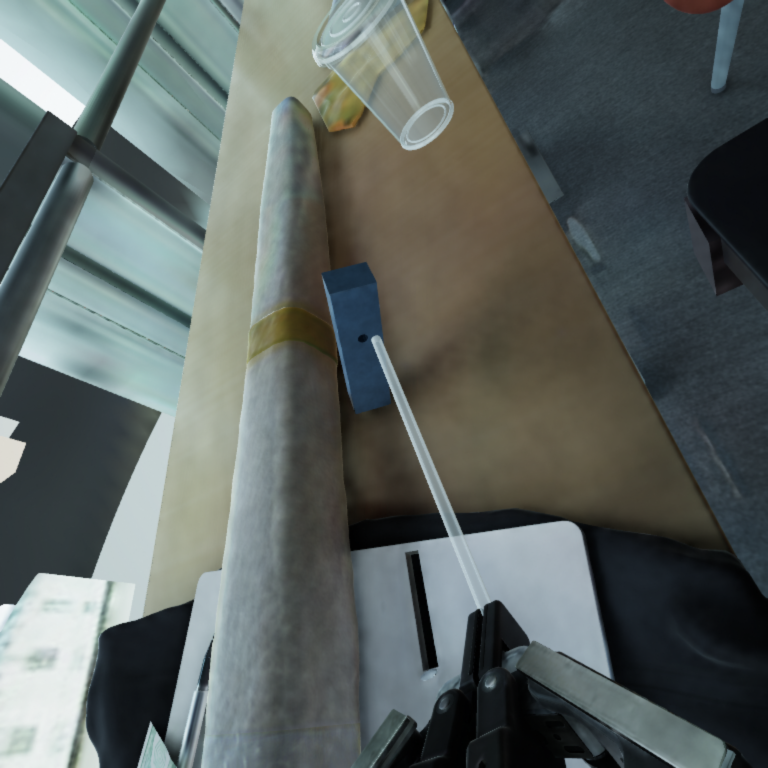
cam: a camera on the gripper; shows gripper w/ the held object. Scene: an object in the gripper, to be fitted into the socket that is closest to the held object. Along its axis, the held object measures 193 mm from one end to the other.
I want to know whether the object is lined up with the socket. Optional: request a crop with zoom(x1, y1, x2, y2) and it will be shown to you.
zoom(330, 280, 430, 380)
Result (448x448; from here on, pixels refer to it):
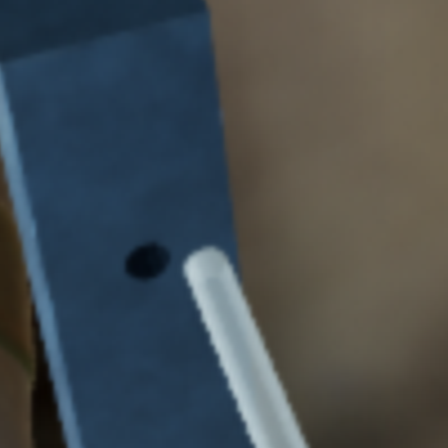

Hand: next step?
Shift the object 7.4 mm to the left and 3.6 mm away from the viewer. Then push it straight in.

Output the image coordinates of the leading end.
[206, 264]

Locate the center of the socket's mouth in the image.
[147, 261]

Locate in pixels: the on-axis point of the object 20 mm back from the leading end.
[246, 363]

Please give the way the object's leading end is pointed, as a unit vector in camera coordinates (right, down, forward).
[-0.28, -0.71, 0.65]

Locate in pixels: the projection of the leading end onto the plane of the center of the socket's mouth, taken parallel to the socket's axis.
[188, 223]

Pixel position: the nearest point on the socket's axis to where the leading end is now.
[164, 303]

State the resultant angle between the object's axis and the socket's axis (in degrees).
1
